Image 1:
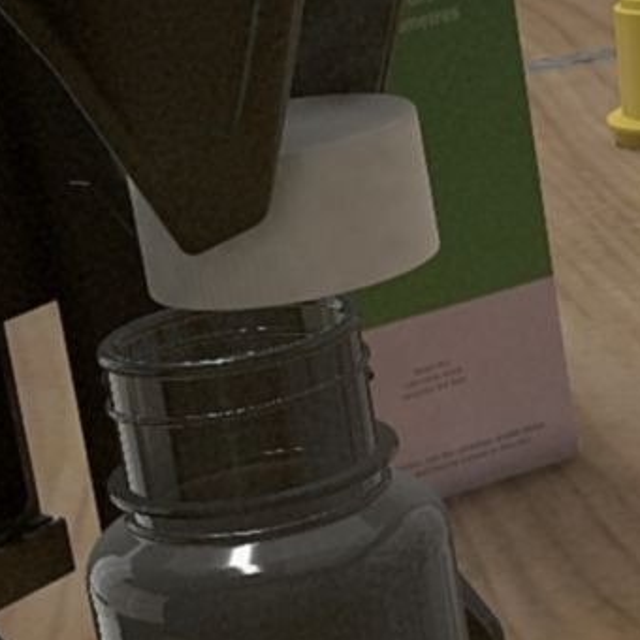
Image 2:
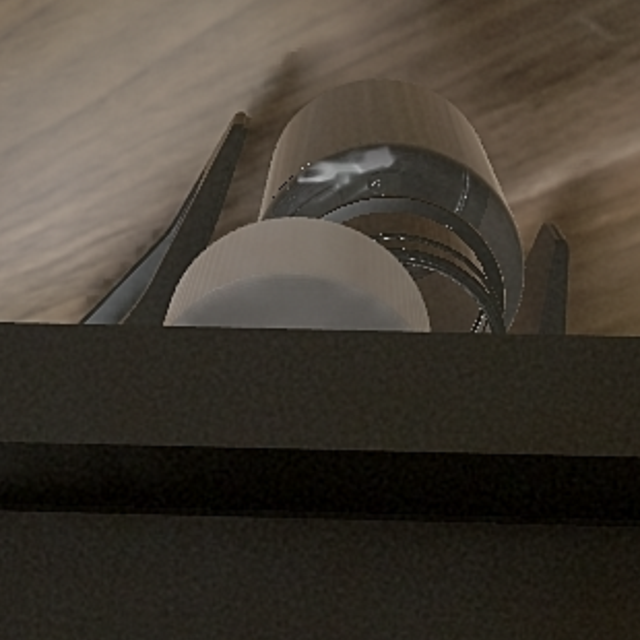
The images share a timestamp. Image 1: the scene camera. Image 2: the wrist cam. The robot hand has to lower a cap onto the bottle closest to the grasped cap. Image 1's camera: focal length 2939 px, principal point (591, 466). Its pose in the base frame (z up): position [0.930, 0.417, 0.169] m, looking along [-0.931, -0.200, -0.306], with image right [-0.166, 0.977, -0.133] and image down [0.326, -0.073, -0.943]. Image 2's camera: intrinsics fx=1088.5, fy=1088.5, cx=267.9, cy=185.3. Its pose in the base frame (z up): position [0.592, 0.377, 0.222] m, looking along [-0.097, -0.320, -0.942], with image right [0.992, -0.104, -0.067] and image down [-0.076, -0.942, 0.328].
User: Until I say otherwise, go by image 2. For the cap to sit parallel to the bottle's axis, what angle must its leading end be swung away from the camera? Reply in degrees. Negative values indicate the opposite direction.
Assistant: 1

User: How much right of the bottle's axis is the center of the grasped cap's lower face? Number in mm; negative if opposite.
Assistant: -13.7

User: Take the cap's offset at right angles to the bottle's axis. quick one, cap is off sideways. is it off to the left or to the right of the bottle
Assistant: to the left

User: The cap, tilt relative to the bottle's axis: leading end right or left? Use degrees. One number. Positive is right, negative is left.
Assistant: 0

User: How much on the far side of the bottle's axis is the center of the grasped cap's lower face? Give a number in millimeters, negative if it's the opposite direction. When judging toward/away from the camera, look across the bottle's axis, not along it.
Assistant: -4.5
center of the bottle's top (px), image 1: (228, 325)
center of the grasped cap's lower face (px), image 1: (295, 268)
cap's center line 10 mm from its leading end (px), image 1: (281, 192)
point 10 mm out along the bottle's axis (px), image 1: (214, 247)
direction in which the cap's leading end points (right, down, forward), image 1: [0.15, 0.94, 0.30]
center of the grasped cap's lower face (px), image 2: (297, 338)
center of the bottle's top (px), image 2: (393, 357)
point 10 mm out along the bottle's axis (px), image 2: (396, 392)
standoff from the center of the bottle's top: 3.2 mm
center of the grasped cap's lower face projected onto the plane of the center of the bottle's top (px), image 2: (298, 328)
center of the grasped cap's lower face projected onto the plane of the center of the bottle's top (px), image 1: (299, 292)
